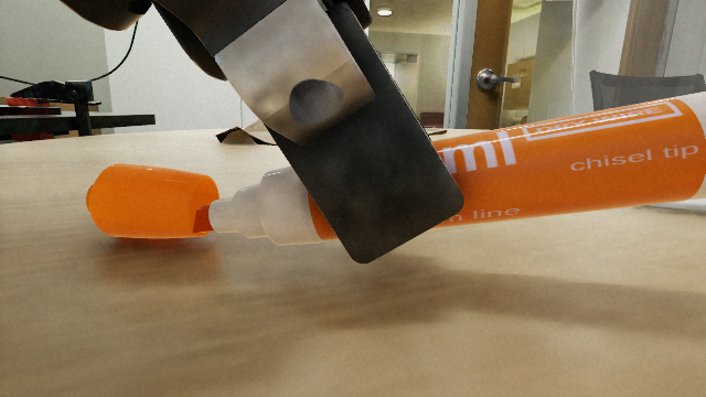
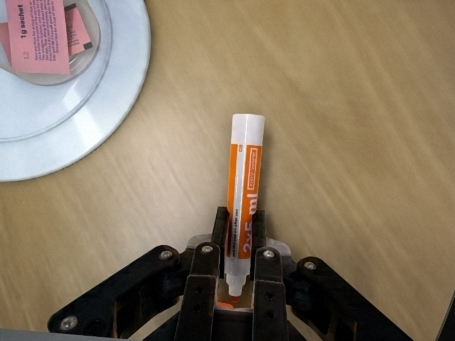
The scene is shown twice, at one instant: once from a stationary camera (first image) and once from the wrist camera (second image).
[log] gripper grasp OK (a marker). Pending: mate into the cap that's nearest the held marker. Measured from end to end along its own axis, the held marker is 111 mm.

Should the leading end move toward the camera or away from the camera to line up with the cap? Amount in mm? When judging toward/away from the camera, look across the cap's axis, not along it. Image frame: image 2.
Toward, 2.1 mm
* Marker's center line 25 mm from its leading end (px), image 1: x=301, y=208
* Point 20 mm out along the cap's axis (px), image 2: x=223, y=270
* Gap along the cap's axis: 1.7 mm

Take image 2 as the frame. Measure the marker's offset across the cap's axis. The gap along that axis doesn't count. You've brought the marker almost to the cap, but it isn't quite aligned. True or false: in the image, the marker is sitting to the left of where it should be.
False

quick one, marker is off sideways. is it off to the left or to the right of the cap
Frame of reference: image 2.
to the right
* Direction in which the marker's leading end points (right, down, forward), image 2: [-0.08, 1.00, 0.05]
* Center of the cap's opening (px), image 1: x=205, y=205
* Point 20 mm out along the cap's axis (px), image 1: x=285, y=210
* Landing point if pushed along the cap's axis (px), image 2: x=233, y=305
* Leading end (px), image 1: x=194, y=224
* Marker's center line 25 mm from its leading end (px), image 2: x=237, y=261
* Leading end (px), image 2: x=234, y=302
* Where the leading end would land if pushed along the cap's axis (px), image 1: x=187, y=223
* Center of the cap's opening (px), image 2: x=220, y=305

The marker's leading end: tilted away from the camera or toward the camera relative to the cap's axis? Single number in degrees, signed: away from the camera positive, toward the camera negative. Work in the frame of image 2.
12

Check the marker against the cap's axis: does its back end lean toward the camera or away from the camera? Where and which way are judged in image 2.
Toward
